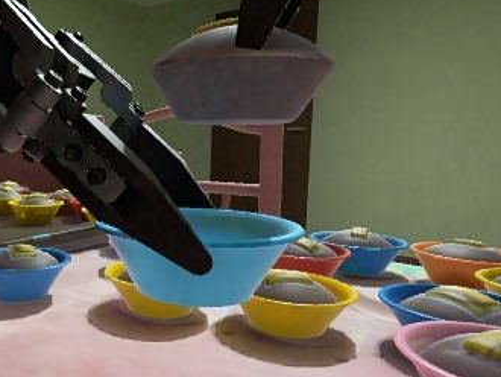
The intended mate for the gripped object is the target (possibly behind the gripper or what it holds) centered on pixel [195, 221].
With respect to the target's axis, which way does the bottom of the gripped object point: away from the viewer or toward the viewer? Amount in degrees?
0 degrees

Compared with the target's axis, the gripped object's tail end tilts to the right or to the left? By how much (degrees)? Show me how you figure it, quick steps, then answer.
Bottom at (234, 122)
20 mm back along its center line: (237, 67)
If it were straight, that would be at (237, 67)
The difference has a component of 0.0 px to the left
At about 2.87 px/mm, that's 0.0 / 2.87 = 0.0 mm
Its tail end leans asin(0.0 / 20) = 0° that way
=> 0 degrees

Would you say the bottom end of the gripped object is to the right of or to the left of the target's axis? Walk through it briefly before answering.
Bottom at (234, 122), target at (195, 221)
Gap along the axis ≈ 37.6 mm
Pushed straight in, it lands at (230, 223)
Its miss has a component of 35.7 px to the right
Scale that way ≈ 2.71 px/mm
Offset = 35.7 / 2.71 = 13.2 mm
=> right
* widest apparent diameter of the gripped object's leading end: 121 px
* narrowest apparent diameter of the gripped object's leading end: 6 px
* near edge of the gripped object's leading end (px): (237, 119)
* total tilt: 0 degrees
